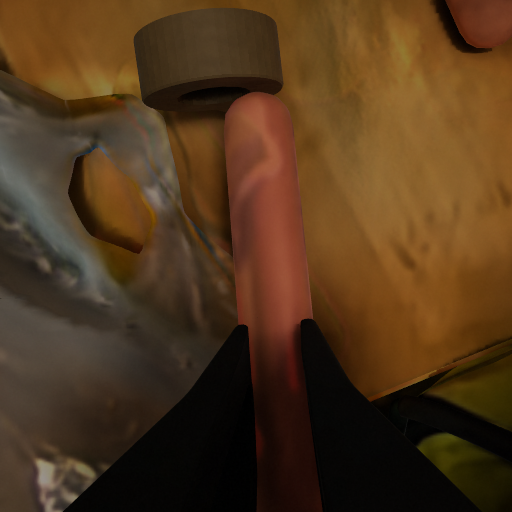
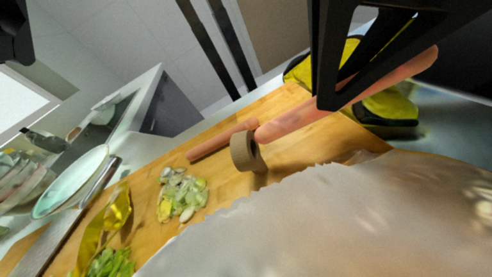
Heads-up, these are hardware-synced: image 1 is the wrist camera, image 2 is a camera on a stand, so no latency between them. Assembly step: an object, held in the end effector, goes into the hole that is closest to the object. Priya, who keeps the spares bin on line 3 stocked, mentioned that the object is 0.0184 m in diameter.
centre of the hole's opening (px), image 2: (254, 149)
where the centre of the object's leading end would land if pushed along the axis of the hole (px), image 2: (254, 139)

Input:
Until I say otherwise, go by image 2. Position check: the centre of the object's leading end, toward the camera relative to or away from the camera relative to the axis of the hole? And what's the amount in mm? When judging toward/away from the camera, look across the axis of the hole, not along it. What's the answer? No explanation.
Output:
away, 7 mm

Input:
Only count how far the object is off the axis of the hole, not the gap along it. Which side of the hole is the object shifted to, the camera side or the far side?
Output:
The far side, 7 mm.
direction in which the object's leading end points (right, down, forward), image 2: [-0.77, 0.41, 0.48]
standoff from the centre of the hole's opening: 2 mm
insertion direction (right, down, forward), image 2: [-0.91, 0.23, 0.33]

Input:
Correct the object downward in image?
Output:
Yes

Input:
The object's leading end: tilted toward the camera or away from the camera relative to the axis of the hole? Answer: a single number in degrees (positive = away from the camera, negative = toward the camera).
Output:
+11.0

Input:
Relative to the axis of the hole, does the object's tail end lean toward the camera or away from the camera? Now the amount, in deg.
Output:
toward, 11.0 degrees
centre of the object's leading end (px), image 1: (255, 95)
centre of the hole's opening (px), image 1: (213, 96)
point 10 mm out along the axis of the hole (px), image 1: (218, 132)
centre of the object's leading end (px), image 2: (255, 139)
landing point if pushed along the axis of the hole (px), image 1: (254, 88)

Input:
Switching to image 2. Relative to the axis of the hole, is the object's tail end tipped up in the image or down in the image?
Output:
up

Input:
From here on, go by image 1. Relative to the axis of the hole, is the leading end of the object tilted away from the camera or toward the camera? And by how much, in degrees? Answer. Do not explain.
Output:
away, 15.7 degrees

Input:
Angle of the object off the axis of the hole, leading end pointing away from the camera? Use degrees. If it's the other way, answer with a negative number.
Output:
+15.7
